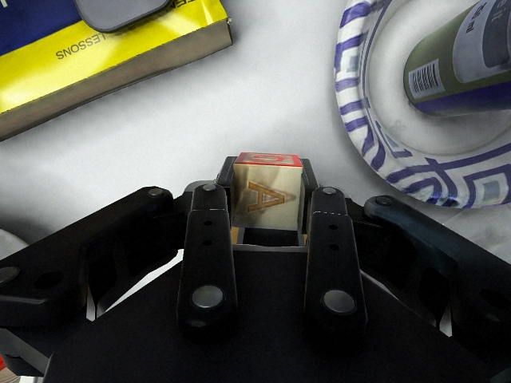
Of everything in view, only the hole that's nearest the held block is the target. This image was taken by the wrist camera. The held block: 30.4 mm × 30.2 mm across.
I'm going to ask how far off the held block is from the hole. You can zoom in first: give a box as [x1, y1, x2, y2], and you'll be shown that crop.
[200, 150, 400, 350]
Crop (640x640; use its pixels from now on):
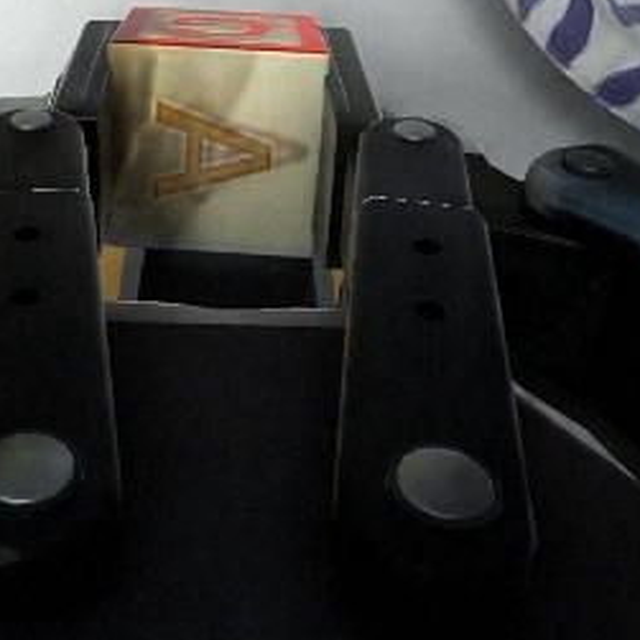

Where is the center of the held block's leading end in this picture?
[210, 215]

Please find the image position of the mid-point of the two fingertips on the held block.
[213, 89]

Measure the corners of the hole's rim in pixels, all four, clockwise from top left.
[144, 243], [311, 254], [324, 379], [128, 365]

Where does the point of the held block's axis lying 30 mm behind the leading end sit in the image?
[220, 29]

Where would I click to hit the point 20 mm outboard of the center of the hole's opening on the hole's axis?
[235, 212]

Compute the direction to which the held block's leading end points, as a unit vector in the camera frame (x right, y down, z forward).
[-0.04, 0.96, 0.29]

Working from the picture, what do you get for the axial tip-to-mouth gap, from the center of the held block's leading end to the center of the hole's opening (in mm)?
21 mm

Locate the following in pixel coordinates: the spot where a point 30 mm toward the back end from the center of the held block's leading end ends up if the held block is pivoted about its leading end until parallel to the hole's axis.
[222, 47]

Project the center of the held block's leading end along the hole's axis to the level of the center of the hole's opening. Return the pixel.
[203, 313]

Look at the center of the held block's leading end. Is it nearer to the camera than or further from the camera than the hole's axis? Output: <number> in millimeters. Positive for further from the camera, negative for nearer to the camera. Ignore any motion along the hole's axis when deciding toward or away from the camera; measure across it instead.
-2

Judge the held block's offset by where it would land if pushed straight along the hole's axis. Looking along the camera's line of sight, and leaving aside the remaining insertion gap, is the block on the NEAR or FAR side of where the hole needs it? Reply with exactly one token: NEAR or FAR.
NEAR

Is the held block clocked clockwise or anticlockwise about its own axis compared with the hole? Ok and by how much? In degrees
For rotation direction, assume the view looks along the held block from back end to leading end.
clockwise, 1 deg

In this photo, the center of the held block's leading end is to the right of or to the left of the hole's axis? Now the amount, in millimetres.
left, 4 mm

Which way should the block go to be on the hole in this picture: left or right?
right

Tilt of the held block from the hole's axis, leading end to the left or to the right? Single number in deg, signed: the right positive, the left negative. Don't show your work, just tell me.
1

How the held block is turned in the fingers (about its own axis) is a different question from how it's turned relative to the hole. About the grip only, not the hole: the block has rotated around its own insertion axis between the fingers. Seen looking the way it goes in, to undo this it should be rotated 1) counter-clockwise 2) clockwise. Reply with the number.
1

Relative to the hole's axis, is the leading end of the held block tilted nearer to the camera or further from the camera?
nearer
